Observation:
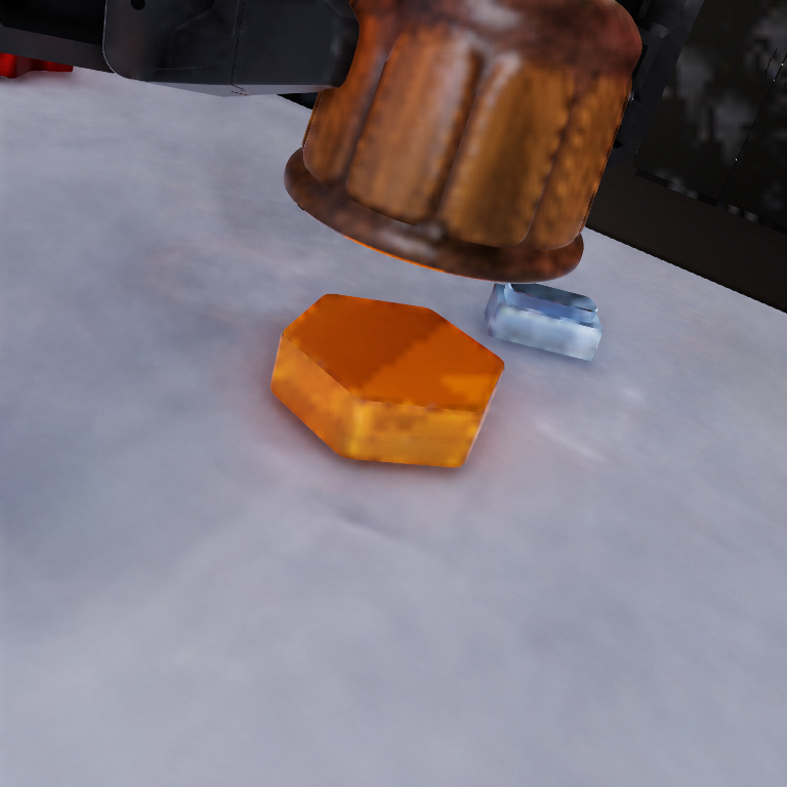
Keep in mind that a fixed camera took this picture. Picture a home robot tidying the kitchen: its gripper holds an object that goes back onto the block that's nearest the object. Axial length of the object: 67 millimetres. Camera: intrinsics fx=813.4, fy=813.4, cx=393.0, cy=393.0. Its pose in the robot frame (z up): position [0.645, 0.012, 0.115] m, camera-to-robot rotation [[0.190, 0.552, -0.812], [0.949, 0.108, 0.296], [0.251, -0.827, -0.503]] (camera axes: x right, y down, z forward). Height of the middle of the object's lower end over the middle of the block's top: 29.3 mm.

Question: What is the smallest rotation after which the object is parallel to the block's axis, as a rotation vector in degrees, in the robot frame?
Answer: [1, 0, 0]

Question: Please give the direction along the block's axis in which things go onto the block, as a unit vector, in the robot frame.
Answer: [0.00, 0.00, -1.00]

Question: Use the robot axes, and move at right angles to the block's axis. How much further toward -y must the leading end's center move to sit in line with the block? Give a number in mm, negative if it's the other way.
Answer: 0.4

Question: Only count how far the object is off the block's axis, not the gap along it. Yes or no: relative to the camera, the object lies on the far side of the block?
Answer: Yes

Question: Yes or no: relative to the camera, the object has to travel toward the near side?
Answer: Yes

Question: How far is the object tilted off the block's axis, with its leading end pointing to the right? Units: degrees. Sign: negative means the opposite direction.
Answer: -1

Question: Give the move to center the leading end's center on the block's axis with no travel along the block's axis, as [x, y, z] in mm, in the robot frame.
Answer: [3.5, -0.4, 0.0]

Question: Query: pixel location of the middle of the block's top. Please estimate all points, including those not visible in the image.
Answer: (398, 346)

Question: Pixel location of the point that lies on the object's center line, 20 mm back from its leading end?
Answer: (462, 120)

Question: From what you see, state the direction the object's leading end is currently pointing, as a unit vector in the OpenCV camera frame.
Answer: [-0.26, 0.82, 0.50]

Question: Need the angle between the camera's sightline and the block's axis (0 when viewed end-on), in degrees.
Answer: 63

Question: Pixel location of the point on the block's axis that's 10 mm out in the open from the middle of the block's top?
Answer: (410, 306)

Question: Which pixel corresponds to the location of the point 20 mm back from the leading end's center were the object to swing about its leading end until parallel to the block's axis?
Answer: (461, 120)

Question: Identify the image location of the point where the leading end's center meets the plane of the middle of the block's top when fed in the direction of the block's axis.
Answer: (397, 339)
